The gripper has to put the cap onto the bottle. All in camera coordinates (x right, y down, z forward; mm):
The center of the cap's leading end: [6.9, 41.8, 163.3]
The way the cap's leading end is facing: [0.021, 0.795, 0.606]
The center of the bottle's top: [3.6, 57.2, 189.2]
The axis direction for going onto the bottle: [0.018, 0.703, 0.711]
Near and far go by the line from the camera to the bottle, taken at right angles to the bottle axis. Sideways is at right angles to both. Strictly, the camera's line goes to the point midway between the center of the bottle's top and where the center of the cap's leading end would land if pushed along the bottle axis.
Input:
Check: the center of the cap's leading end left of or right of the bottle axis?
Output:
right
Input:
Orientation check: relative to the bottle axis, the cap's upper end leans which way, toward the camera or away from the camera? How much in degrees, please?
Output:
away, 8 degrees
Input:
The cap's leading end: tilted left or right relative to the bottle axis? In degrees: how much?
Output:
0 degrees
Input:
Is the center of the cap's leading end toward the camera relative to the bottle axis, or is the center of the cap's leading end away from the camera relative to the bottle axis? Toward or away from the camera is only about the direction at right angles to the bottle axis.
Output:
toward
